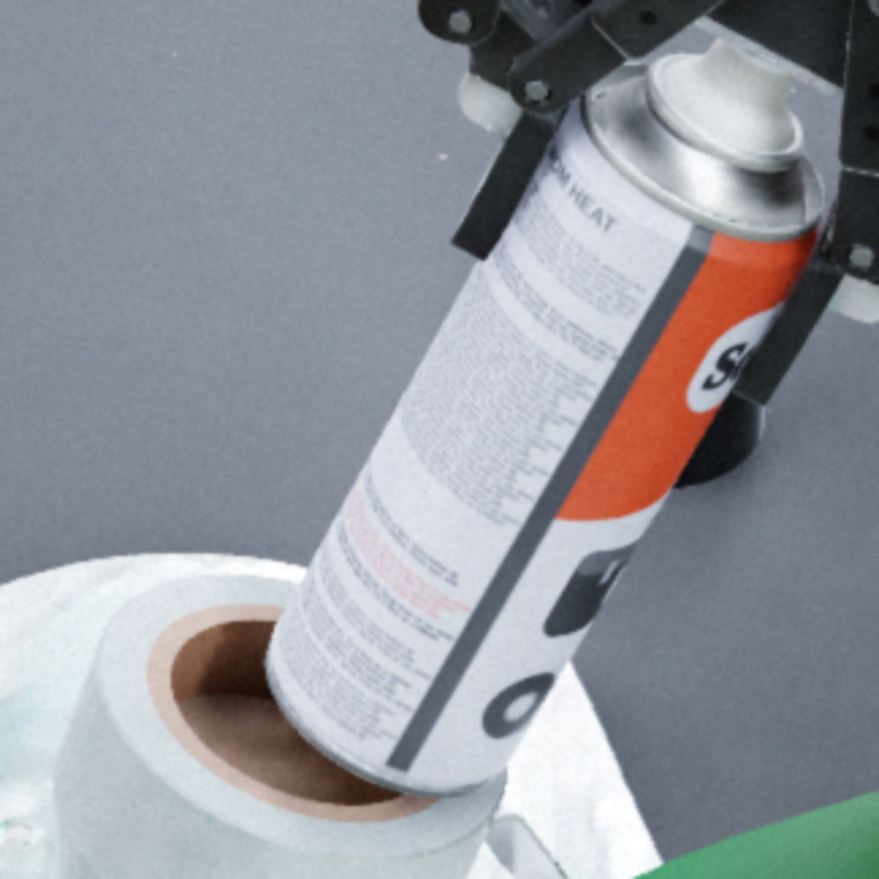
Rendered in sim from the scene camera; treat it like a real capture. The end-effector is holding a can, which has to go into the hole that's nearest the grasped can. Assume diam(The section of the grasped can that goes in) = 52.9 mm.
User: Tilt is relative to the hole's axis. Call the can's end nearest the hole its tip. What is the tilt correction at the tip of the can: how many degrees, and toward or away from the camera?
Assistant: 2° away from the camera
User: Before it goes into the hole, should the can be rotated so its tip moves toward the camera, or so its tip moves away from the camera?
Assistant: It should be rotated so its tip moves away from the camera.
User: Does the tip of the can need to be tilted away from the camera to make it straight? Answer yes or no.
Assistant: yes
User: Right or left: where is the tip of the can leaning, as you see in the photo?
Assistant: left
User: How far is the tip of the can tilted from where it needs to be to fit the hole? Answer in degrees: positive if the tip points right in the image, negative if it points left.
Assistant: -6°
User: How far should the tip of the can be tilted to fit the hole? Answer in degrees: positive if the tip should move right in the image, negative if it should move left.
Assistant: +6°
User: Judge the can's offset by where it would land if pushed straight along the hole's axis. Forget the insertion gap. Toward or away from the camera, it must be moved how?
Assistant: Toward the camera
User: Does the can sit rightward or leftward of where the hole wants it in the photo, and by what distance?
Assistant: Rightward, 14.3 mm
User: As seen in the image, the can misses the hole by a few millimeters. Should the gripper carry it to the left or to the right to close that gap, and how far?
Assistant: To the left, 14.3 mm
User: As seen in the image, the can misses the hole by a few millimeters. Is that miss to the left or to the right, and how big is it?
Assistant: To the right, 14.3 mm
